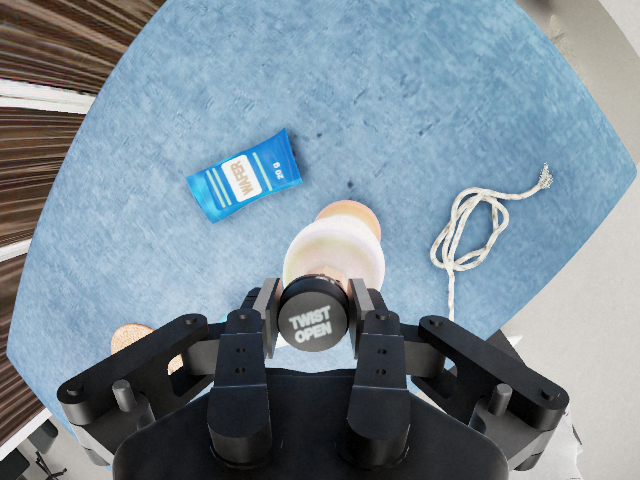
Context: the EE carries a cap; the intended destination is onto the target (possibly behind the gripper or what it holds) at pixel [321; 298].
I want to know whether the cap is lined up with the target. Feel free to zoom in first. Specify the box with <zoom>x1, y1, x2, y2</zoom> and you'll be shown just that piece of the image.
<zoom>250, 210, 390, 350</zoom>
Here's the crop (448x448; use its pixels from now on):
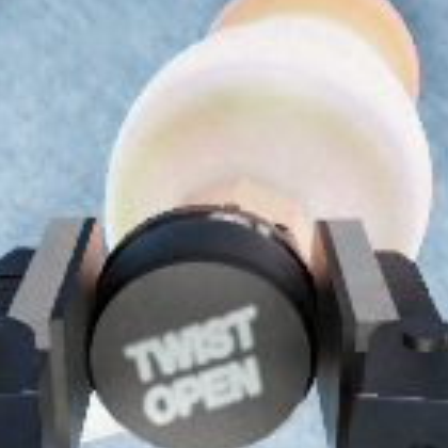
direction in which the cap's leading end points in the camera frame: [0.00, -0.24, 0.97]
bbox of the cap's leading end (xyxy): [94, 204, 317, 404]

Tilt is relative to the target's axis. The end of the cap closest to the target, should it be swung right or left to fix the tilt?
It should be swung right.

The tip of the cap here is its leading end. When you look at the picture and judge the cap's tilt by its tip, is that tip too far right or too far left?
The tip is too far left.
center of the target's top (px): [230, 282]
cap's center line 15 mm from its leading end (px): [204, 356]
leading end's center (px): [206, 309]
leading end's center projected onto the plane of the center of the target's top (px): [220, 269]
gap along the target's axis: 15.3 mm

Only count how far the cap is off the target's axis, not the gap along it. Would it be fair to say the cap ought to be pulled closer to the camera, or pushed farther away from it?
pushed

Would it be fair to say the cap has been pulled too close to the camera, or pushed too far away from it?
pulled
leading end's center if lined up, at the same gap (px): [217, 323]
